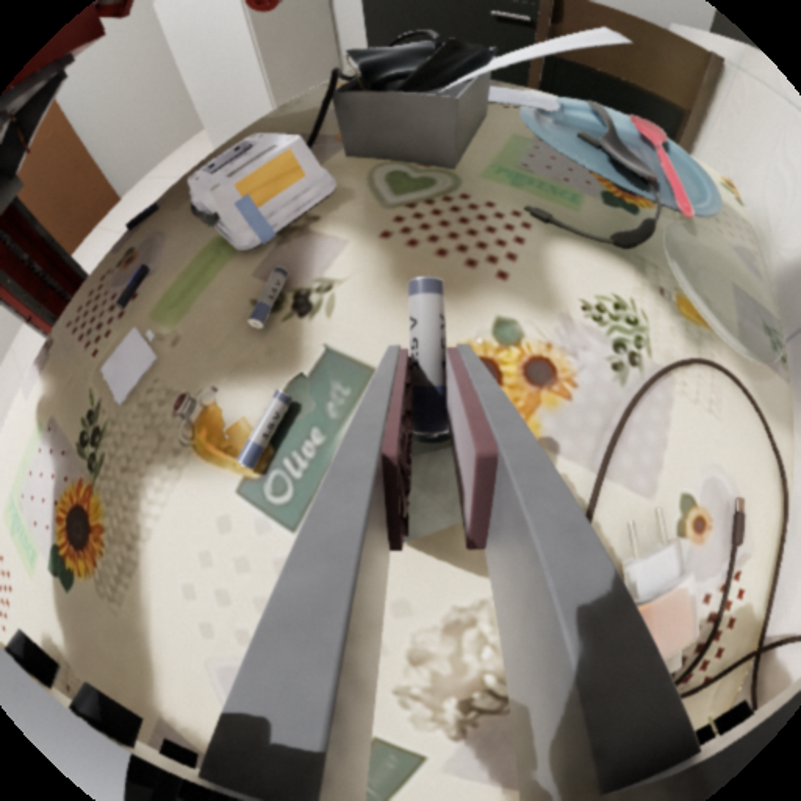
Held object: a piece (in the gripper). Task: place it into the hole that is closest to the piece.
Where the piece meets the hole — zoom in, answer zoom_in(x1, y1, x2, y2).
zoom_in(370, 270, 580, 480)
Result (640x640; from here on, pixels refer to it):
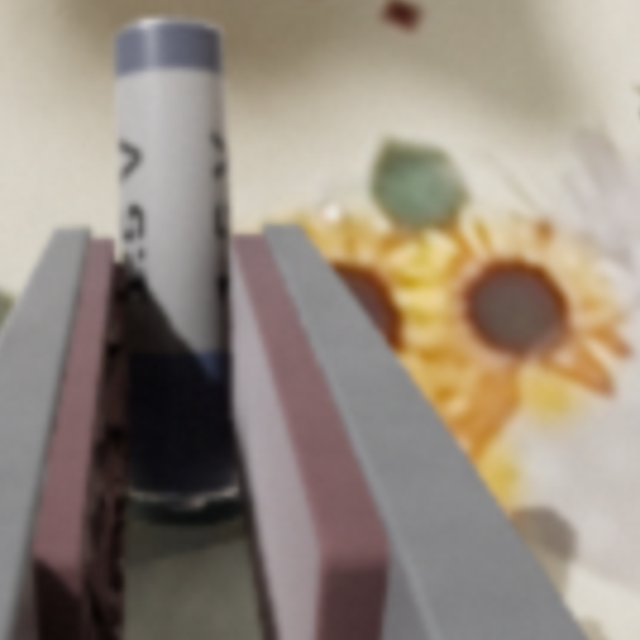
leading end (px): [183, 506]
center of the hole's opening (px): [186, 508]
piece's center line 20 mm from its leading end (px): [177, 287]
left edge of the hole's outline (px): [126, 509]
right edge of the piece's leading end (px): [239, 505]
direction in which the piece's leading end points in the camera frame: [0.03, 1.00, 0.05]
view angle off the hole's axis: 73°
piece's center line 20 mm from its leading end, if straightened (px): [180, 288]
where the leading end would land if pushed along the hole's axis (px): [184, 519]
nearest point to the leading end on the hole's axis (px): [186, 496]
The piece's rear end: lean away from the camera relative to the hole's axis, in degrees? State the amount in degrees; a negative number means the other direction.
+8
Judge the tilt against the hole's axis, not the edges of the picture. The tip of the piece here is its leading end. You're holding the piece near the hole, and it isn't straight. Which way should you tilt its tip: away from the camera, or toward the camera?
away
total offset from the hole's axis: 3 mm
